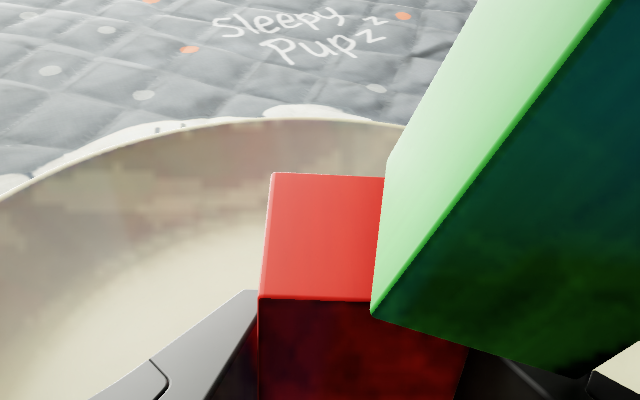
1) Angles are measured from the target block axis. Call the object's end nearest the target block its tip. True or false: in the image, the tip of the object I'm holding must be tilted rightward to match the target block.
True
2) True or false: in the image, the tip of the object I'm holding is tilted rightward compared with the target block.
False
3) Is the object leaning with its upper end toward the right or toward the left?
Its upper end is leaning toward the right.
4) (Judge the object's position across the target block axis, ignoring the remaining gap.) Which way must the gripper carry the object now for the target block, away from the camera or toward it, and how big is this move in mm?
Away from the camera, 9.2 mm.
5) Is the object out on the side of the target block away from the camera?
No
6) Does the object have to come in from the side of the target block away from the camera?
No
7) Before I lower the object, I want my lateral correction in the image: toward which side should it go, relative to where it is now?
The left.
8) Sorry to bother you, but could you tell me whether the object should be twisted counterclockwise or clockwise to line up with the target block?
Counterclockwise
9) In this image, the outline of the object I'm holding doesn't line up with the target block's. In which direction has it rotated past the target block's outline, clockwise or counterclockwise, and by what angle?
Clockwise, 7°.
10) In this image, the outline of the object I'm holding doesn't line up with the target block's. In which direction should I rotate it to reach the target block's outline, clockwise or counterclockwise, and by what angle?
Counterclockwise, 7°.
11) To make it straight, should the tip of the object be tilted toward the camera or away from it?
The tip should be tilted 9° toward the camera.
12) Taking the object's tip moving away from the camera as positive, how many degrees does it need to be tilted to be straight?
-9°
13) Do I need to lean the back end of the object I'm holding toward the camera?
No.
